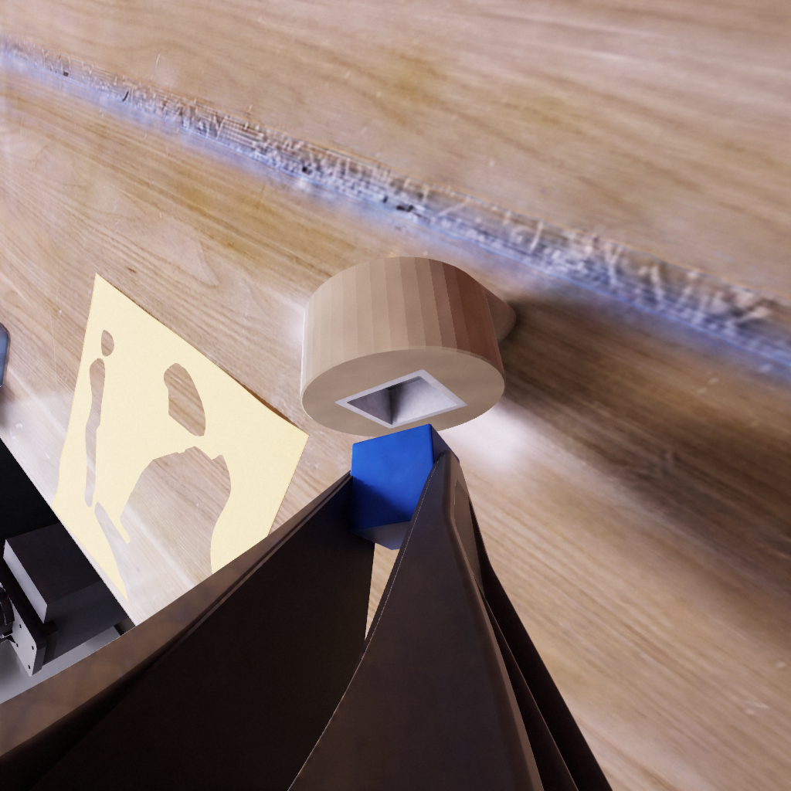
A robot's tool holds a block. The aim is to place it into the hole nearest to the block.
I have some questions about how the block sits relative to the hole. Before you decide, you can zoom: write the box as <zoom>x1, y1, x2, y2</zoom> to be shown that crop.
<zoom>260, 290, 530, 560</zoom>
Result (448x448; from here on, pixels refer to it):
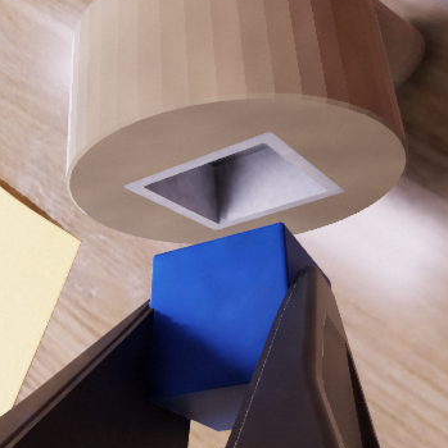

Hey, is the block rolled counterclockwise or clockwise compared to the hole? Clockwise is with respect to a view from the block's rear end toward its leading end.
clockwise

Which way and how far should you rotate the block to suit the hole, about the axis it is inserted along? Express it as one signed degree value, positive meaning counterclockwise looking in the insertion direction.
+6.7°

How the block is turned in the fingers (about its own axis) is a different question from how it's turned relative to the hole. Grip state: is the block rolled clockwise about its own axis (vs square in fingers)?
no

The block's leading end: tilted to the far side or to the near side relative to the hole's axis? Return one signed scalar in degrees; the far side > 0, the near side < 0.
10.2

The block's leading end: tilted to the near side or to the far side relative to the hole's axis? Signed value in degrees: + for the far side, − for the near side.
10.2

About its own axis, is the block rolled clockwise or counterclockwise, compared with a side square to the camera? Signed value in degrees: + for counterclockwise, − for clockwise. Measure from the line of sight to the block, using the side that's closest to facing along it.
23.8

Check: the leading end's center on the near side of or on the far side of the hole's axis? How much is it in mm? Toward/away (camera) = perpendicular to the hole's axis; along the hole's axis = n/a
5.0 mm to the near side

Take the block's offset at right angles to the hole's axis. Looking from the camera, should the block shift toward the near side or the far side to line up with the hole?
Far side

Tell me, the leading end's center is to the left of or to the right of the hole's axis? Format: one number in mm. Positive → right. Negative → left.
-0.1

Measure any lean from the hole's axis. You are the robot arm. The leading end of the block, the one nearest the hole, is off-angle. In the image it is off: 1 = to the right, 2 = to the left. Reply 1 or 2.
1

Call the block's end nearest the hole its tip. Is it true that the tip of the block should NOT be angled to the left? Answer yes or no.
no
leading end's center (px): (245, 267)
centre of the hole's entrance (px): (238, 189)
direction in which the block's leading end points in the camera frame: [-0.02, -0.81, 0.59]
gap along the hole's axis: 18.3 mm
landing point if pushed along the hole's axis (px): (237, 178)
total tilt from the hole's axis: 10.6°
